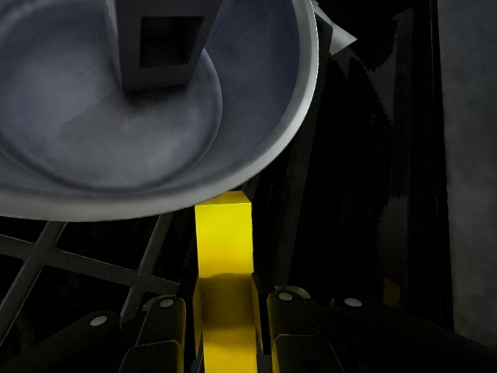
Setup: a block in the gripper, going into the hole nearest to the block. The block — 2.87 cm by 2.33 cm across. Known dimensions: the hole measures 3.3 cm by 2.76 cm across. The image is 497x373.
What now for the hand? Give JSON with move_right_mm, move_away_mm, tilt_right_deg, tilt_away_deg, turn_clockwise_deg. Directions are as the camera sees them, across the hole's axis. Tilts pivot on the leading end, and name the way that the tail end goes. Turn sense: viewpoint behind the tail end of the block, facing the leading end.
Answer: {"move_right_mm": 0.1, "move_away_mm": -3.0, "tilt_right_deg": 16, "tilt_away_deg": -10, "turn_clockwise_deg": 22}
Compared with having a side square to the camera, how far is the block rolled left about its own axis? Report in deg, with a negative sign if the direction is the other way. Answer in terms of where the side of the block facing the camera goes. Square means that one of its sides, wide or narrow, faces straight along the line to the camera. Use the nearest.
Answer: -2
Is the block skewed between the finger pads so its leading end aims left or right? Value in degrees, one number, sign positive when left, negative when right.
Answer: -1
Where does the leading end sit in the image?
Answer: (221, 197)
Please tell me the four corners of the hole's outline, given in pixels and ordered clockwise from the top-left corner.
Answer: (140, 16), (204, 16), (188, 64), (139, 68)
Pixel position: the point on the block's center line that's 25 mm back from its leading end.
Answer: (224, 247)
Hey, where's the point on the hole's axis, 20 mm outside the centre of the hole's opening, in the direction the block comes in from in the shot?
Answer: (182, 82)
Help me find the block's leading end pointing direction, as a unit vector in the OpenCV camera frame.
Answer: [-0.05, -0.99, -0.10]
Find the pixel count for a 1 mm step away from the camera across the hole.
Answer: 1.4
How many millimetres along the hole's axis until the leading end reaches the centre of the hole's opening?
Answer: 77.7 mm
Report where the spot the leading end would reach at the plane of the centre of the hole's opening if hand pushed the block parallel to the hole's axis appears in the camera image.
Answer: (170, 48)
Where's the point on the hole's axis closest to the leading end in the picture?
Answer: (222, 197)
